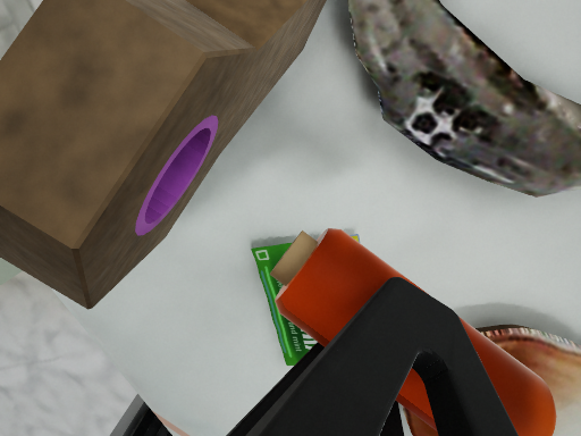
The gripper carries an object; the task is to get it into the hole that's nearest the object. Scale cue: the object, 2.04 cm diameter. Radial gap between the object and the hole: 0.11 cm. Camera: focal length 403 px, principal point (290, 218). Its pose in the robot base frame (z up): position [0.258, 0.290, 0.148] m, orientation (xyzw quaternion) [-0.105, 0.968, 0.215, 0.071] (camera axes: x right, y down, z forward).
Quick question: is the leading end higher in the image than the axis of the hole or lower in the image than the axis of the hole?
lower
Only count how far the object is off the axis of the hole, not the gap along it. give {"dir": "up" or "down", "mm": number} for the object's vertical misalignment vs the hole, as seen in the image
{"dir": "down", "mm": 1}
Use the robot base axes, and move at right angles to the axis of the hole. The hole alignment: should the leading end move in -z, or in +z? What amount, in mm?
3 mm -z
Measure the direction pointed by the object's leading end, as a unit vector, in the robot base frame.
[0.92, -0.38, -0.11]
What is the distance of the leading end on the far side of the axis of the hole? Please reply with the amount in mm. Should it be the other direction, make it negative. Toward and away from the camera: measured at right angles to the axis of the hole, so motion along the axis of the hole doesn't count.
-3
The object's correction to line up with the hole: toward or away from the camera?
Away
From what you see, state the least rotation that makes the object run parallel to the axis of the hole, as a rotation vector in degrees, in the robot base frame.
[-2, -6, 1]
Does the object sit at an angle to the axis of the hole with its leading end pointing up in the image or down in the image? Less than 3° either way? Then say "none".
up
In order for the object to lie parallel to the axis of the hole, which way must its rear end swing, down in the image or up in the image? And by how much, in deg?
4° up
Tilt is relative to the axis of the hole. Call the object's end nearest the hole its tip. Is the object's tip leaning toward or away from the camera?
It's leaning away from the camera.
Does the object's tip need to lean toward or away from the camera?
It needs to lean toward the camera.
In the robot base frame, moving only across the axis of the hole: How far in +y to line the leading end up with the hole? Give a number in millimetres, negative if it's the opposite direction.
0
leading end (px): (286, 252)
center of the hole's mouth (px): (179, 176)
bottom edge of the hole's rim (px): (148, 223)
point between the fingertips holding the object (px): (388, 320)
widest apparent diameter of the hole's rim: 114 px
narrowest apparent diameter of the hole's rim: 25 px
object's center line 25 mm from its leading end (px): (386, 327)
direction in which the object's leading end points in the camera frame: [-0.80, -0.60, 0.02]
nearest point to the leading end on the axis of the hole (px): (288, 245)
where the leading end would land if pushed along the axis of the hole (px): (173, 180)
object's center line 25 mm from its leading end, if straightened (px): (388, 317)
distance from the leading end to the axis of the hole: 3 mm
